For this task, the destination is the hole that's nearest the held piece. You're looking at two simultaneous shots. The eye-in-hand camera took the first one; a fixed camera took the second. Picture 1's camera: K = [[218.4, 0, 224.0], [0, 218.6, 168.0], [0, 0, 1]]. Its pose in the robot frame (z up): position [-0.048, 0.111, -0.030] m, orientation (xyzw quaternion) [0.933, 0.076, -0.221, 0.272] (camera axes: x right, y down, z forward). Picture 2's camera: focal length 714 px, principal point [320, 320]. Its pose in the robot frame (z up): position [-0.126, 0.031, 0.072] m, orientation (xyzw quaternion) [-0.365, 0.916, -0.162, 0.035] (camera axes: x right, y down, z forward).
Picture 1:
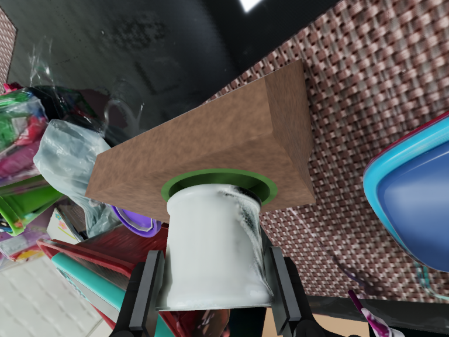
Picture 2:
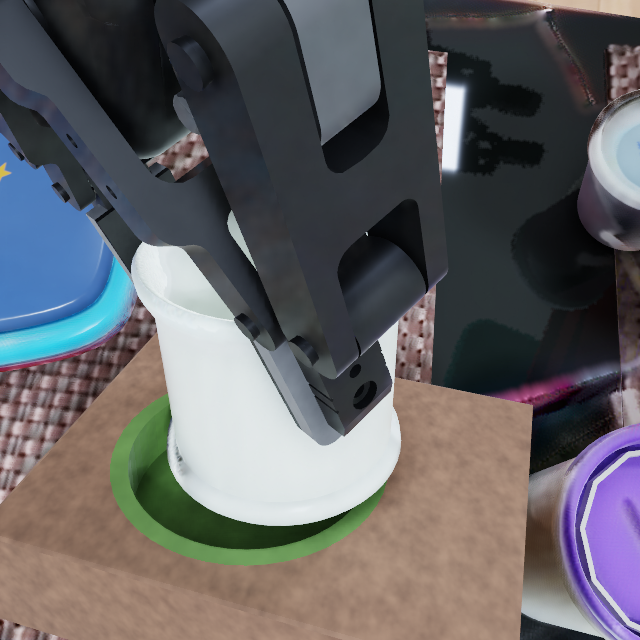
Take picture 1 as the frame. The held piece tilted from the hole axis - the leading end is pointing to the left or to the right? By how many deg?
0°
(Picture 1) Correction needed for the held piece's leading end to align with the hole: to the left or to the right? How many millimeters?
3 mm right
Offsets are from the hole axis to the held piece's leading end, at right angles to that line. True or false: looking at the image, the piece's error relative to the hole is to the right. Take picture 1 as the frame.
False
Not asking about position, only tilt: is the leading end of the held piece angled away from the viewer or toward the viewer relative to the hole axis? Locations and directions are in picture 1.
Away
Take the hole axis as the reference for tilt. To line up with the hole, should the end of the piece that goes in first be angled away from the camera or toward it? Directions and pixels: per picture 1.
toward
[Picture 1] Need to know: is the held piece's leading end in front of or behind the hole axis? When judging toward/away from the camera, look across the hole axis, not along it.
Behind
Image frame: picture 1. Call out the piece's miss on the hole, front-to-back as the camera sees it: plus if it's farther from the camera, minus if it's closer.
+9 mm
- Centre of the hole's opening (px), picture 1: [219, 196]
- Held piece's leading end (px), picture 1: [214, 205]
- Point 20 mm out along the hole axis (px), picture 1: [219, 226]
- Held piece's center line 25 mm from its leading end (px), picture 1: [214, 241]
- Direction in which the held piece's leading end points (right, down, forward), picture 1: [-0.03, -0.84, 0.55]
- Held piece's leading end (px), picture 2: [284, 438]
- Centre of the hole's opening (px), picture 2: [251, 453]
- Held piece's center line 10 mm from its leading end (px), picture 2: [283, 411]
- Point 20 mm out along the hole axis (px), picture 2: [250, 397]
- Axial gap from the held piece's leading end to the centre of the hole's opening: 3 mm
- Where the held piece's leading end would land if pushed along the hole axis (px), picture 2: [284, 446]
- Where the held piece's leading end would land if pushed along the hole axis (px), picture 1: [214, 201]
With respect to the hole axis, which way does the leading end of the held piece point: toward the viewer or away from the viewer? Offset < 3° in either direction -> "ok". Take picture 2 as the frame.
ok
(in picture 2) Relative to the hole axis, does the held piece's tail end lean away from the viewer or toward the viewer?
Toward
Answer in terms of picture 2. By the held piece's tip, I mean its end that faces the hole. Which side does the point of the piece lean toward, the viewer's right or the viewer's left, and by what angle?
The viewer's right, 3°
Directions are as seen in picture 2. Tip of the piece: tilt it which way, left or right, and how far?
3° to the left
